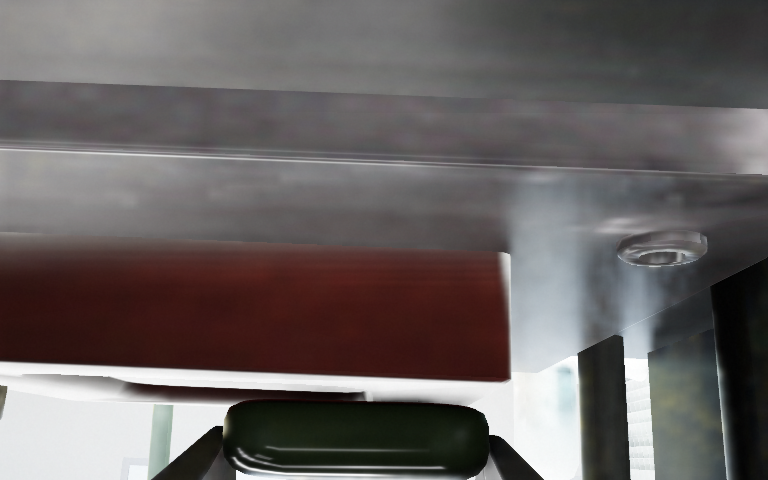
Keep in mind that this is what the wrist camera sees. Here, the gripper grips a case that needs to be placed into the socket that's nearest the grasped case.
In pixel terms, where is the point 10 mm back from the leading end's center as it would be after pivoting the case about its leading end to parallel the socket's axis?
(356, 478)
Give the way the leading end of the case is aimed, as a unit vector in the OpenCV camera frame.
[0.03, -0.95, 0.32]
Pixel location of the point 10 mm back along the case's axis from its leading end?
(357, 478)
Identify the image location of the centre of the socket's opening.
(224, 394)
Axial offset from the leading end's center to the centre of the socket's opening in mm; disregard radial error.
2.1 mm
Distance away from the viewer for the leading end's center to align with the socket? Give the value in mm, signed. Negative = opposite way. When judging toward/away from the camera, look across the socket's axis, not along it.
-1.7
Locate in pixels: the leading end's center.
(359, 415)
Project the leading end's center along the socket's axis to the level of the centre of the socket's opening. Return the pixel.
(360, 402)
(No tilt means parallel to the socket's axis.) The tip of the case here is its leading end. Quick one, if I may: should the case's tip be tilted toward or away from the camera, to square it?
Toward
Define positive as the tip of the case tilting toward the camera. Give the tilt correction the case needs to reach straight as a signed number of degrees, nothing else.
2.7
